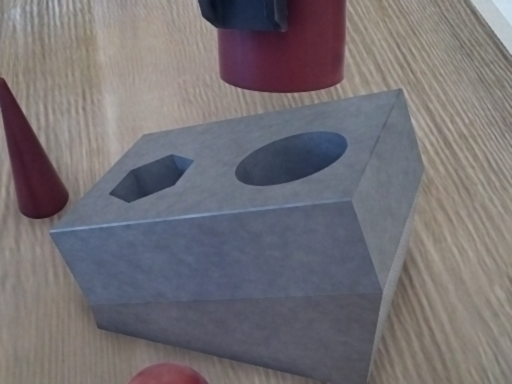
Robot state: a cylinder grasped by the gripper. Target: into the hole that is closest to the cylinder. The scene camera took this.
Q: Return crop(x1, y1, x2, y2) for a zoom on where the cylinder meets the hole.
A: crop(190, 0, 480, 290)
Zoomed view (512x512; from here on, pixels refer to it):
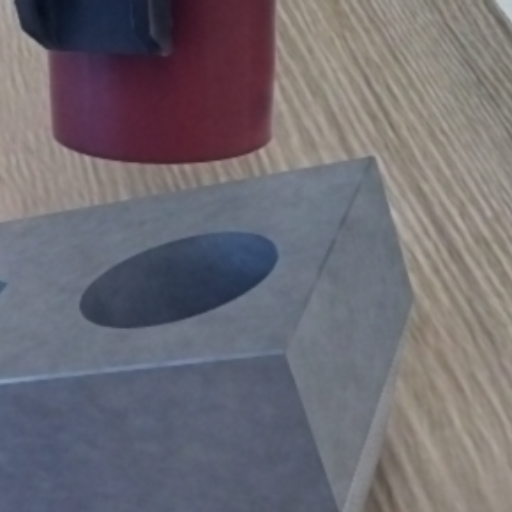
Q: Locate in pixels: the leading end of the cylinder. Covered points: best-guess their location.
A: (161, 135)
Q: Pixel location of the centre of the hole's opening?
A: (176, 278)
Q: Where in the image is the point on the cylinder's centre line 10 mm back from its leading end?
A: (160, 82)
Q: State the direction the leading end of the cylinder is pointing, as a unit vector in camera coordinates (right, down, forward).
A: [0.03, 0.89, 0.46]
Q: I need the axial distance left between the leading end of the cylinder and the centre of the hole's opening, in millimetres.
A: 30.9 mm
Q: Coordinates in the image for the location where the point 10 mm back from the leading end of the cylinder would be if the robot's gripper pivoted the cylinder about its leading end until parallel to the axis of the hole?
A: (143, 85)
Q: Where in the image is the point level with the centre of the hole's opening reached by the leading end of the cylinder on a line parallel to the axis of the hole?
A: (212, 277)
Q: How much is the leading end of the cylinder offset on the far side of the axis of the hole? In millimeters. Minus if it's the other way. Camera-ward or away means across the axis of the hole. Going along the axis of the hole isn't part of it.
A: -5.6
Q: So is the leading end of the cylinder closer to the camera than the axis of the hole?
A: Yes
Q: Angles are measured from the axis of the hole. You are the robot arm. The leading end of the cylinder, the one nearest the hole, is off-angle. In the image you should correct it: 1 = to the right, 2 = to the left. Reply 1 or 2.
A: 1
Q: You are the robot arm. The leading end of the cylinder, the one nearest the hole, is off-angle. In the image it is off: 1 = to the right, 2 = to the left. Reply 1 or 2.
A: 2
